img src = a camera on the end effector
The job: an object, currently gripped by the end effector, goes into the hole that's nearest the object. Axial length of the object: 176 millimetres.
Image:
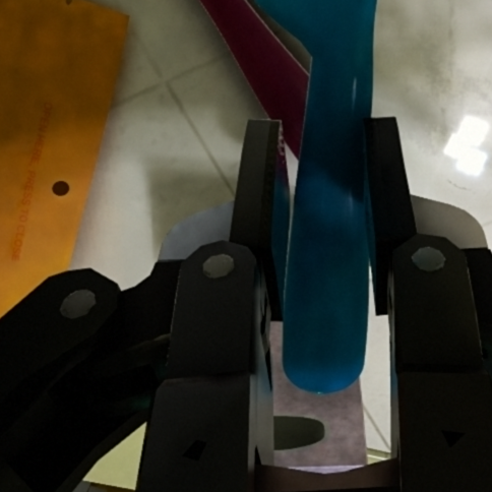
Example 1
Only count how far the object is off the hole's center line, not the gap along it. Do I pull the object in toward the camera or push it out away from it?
Pull it in toward the camera, 4.1 mm.
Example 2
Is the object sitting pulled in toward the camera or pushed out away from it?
Pushed out away from the camera, 4.1 mm.
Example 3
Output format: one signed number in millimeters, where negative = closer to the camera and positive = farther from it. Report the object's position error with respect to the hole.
4.1
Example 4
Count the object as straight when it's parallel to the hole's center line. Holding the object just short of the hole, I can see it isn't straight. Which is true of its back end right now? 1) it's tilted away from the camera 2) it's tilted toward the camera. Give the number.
2
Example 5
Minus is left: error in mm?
12.6 mm
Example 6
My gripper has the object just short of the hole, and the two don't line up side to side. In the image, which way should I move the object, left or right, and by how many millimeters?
Left, 12.6 mm
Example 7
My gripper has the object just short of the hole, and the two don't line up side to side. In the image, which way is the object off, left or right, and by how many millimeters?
Right, 12.6 mm
